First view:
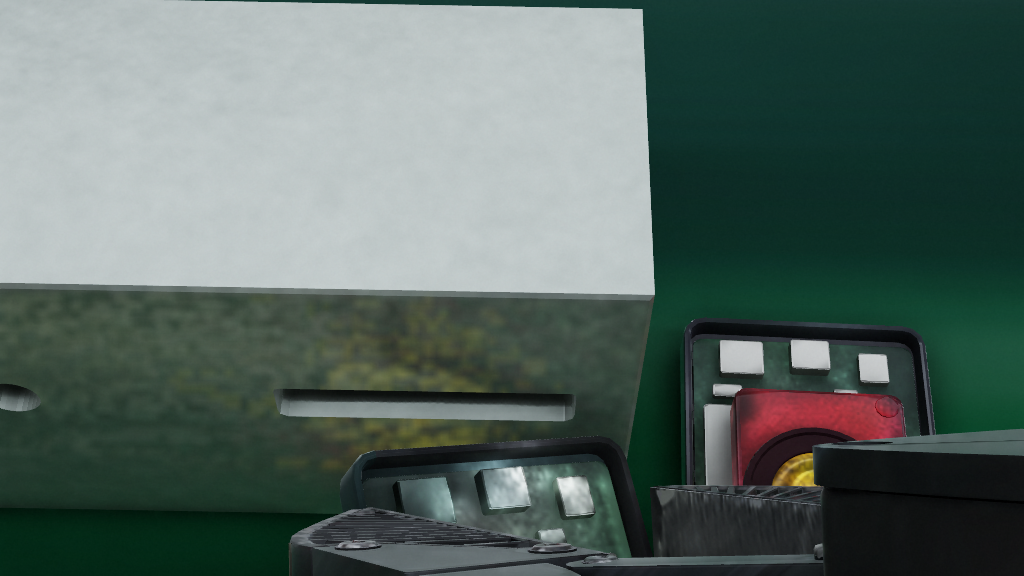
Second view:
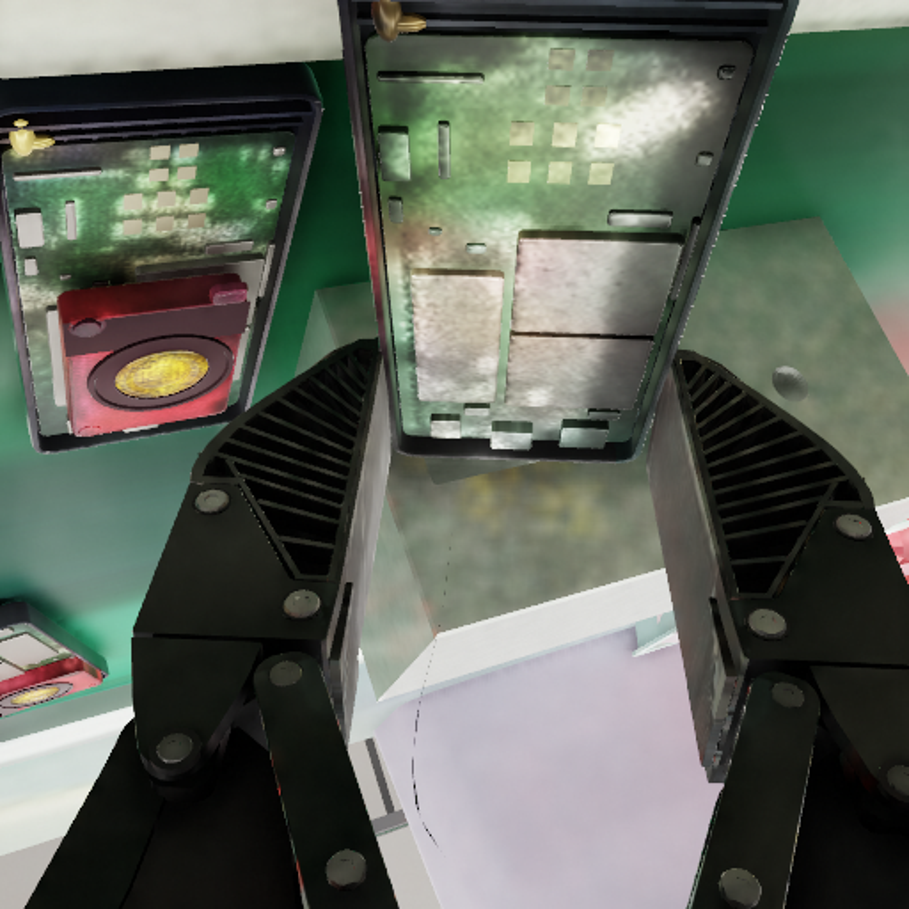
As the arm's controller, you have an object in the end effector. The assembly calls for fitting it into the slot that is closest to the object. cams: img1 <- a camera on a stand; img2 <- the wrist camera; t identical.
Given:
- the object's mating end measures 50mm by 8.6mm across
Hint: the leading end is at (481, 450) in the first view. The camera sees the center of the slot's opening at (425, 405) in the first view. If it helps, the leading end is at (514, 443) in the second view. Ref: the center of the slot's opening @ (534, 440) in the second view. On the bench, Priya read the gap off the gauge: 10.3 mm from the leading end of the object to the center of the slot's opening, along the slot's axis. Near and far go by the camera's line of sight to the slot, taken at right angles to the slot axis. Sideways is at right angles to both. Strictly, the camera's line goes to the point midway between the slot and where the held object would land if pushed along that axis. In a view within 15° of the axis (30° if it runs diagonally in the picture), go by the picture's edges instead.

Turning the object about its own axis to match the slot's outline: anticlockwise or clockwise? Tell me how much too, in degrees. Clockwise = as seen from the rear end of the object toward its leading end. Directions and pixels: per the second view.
anticlockwise, 22°
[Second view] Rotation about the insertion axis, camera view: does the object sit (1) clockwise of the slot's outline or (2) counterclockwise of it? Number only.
1
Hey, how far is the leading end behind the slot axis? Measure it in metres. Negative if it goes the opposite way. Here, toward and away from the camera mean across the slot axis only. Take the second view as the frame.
-0.0100
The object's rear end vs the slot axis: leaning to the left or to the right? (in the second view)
left
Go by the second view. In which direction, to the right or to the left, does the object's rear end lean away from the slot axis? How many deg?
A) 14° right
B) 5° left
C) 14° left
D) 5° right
C
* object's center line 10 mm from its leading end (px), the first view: (494, 507)
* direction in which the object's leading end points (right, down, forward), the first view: [-0.23, -0.88, 0.43]
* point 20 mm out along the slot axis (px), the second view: (566, 397)
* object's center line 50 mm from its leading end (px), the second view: (527, 298)
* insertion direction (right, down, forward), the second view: [-0.26, 0.42, 0.87]
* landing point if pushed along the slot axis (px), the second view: (499, 464)
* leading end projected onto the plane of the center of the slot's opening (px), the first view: (482, 396)
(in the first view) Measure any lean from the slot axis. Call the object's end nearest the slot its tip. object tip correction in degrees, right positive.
14
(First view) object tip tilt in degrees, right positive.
-14
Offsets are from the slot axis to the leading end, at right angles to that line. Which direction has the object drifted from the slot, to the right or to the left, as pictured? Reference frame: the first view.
It has drifted to the right.
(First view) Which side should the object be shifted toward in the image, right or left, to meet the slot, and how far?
Left, 9.6 mm
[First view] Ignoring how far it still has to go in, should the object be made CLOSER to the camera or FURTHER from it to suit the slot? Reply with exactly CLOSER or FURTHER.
FURTHER
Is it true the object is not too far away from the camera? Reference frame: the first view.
Yes
